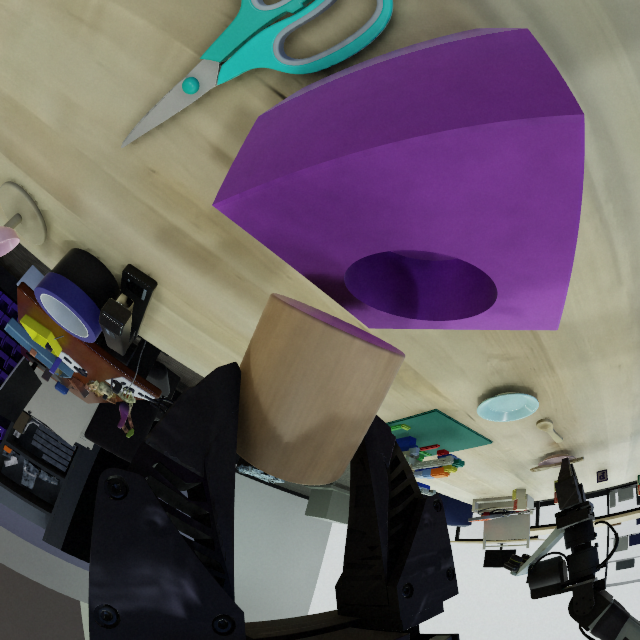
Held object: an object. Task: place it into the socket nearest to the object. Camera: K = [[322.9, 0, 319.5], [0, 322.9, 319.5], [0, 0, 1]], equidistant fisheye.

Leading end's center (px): [339, 322]
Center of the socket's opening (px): [420, 292]
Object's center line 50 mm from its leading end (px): [289, 429]
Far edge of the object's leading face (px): [351, 324]
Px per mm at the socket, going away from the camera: 1.1
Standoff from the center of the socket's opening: 15.7 mm
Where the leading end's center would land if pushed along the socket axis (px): [346, 287]
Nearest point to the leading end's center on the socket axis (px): [415, 330]
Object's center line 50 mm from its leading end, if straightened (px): [311, 449]
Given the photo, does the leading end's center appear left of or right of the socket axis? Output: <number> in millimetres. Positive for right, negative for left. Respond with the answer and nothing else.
-29.4
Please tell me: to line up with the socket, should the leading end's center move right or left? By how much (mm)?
Right, 29.4 mm
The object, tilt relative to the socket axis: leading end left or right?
Right
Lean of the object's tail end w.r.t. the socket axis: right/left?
Left
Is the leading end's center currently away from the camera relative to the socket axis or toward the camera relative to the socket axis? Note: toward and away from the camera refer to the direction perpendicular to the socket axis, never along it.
Away
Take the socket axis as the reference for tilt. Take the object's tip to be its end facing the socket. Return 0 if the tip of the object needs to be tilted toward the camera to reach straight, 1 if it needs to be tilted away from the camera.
1
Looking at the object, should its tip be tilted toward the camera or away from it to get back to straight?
away
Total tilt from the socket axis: 25 degrees
